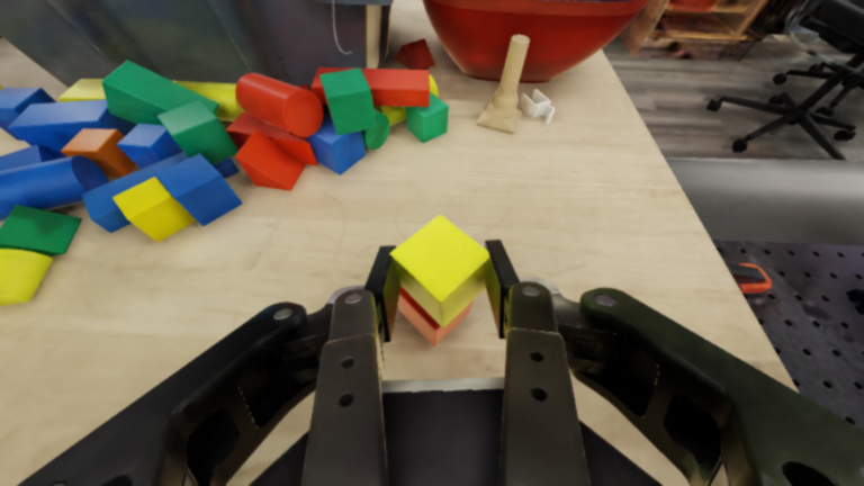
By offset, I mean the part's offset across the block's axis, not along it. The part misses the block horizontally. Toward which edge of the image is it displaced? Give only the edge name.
right
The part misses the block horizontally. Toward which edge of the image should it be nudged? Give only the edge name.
left
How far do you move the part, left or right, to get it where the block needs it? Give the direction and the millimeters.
3.2 mm left
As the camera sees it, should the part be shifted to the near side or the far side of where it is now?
the far side
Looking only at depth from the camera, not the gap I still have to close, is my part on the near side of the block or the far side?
It's on the near side.
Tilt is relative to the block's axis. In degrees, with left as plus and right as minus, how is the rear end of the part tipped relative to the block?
+5.0°
